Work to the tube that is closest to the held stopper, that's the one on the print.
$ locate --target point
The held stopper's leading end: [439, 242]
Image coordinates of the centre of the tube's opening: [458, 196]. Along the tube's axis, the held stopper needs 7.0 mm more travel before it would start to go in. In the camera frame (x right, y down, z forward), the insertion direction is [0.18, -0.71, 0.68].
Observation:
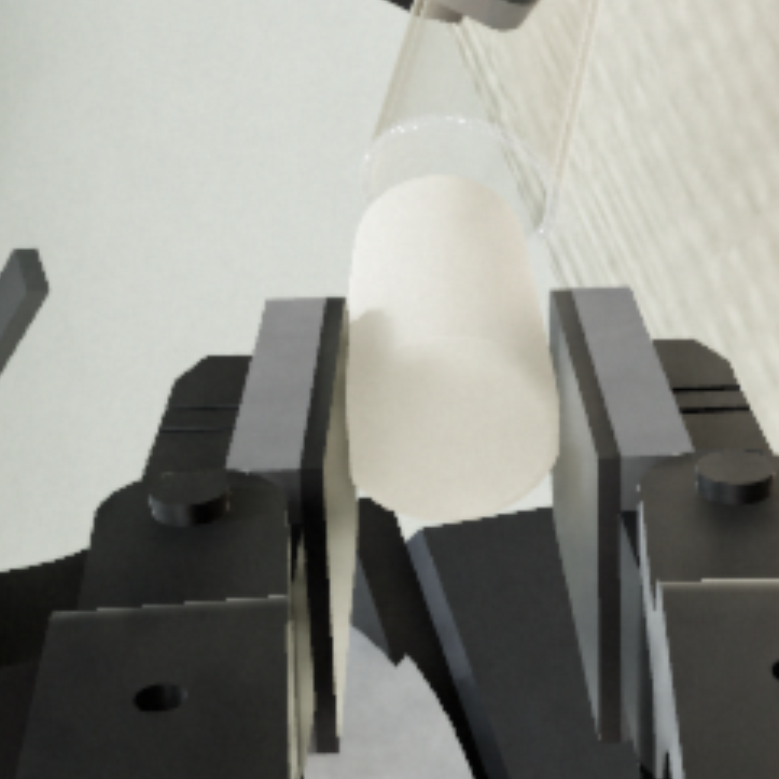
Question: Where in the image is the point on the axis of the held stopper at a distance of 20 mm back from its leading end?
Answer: [445, 367]
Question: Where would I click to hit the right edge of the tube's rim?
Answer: [545, 219]
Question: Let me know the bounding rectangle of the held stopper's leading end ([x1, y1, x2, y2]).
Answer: [354, 169, 524, 312]
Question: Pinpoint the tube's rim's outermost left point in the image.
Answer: [371, 173]
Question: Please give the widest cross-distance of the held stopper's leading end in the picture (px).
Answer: 170
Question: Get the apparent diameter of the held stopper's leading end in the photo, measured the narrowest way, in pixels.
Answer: 142
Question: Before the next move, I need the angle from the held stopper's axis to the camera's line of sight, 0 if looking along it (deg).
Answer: 33
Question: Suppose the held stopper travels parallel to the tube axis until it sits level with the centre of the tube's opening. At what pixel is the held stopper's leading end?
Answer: [453, 192]
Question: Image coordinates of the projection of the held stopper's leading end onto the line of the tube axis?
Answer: [444, 247]
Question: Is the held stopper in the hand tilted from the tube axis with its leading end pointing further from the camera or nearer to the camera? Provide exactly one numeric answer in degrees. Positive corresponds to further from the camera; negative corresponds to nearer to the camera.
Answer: 16
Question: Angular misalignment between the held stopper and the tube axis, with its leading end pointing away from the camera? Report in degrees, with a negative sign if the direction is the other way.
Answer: 16
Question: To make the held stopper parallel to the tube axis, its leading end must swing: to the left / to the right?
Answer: Right
